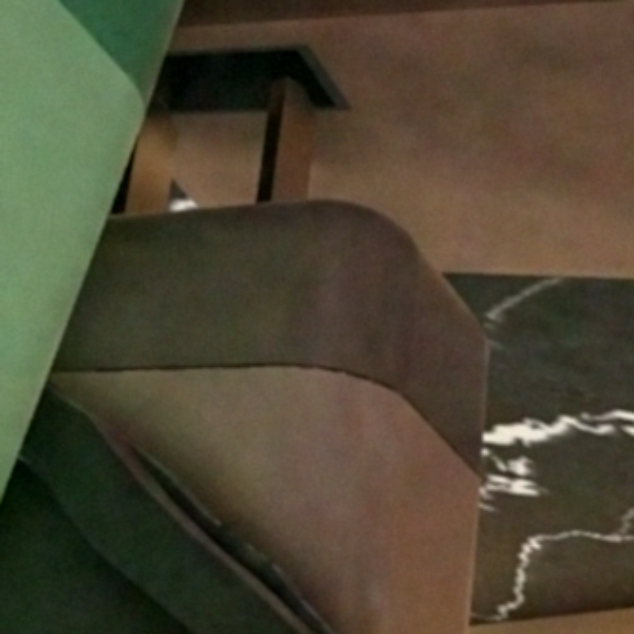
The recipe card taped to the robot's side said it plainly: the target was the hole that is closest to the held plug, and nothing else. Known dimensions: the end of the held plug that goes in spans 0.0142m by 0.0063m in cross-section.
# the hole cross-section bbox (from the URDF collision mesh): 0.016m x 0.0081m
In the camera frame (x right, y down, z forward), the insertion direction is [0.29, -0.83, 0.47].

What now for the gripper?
Tilt the held plug's back end 8 deg to the left, pivoting on its leading end. Then guide it straight in.
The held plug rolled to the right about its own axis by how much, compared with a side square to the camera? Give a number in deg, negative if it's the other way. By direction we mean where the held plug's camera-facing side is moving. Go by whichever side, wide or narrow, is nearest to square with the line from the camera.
-30
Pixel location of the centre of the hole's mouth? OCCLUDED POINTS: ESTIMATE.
(230, 81)
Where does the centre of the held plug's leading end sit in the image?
(225, 97)
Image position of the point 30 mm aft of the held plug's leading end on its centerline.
(170, 449)
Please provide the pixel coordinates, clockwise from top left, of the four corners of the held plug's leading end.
(132, 88), (289, 68), (319, 107), (166, 125)
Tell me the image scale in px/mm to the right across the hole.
12.1
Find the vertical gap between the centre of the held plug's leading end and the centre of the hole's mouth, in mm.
1.6 mm
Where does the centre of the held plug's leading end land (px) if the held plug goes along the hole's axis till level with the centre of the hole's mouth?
(230, 81)
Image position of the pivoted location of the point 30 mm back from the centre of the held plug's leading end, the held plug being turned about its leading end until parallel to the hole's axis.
(118, 436)
